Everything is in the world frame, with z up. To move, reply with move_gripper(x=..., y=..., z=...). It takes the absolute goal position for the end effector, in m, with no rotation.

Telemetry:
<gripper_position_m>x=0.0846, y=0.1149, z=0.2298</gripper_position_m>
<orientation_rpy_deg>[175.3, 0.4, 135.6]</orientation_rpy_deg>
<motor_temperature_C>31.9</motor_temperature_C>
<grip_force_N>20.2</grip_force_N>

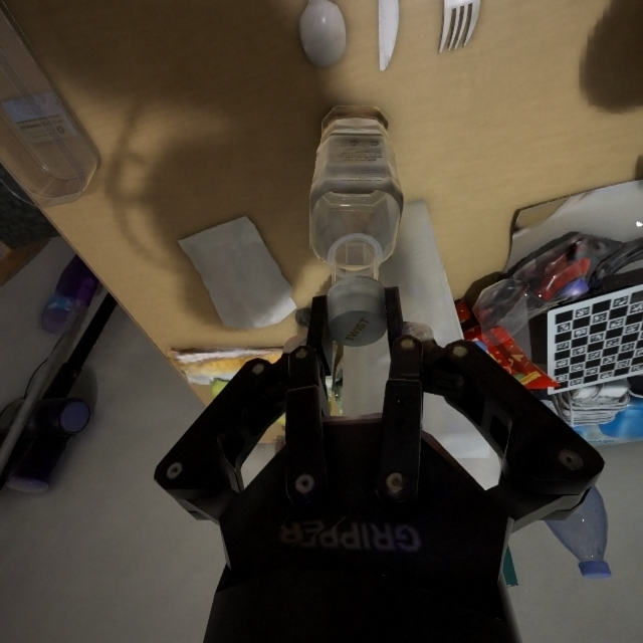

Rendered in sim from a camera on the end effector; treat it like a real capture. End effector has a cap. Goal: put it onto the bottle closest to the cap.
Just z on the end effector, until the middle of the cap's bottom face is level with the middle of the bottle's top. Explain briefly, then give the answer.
Now at x=0.0846, y=0.1149, z=0.2298
Move by x=0.0000, y=0.0000, z=-0.0116
x: 0.0846 + 0.0000 = 0.0846
y: 0.1149 + 0.0000 = 0.1149
z: 0.2298 - 0.0116 = 0.2182
Answer: move_gripper(x=0.0846, y=0.1149, z=0.2182)
